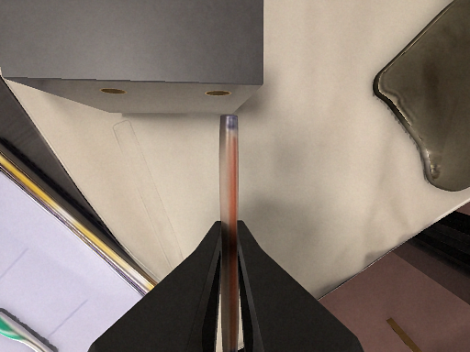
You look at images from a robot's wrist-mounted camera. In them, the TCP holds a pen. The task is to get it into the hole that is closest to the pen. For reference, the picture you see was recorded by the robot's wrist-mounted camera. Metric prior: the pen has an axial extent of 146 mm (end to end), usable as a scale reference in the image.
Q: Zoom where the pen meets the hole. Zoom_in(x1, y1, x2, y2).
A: zoom_in(180, 70, 310, 200)
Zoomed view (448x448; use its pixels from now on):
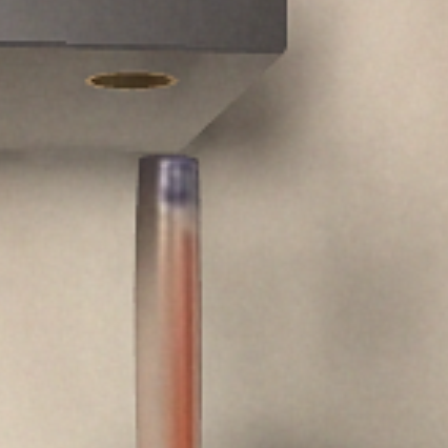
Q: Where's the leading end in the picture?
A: (168, 160)
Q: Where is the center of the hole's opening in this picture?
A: (131, 81)
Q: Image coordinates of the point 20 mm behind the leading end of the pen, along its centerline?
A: (169, 292)
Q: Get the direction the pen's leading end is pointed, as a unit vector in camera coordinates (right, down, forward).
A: [0.00, -1.00, -0.05]
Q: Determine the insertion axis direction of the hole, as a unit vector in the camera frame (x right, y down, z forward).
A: [-0.02, -0.99, -0.16]
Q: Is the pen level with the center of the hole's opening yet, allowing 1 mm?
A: no
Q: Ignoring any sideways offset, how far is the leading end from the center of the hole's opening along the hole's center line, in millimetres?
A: 11 mm
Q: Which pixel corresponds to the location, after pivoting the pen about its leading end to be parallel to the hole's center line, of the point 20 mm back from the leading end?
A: (171, 292)
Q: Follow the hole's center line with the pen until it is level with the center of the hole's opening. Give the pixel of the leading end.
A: (167, 87)
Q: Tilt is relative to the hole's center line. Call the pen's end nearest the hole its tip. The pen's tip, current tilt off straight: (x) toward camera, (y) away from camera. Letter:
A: y
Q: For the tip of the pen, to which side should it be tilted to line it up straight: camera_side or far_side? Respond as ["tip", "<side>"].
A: ["tip", "camera_side"]
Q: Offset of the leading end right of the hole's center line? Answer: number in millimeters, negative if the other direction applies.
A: 5
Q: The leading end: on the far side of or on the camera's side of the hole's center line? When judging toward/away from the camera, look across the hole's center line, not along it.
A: far side
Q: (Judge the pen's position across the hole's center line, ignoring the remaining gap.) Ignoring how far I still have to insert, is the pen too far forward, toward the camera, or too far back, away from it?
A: It's too far back.
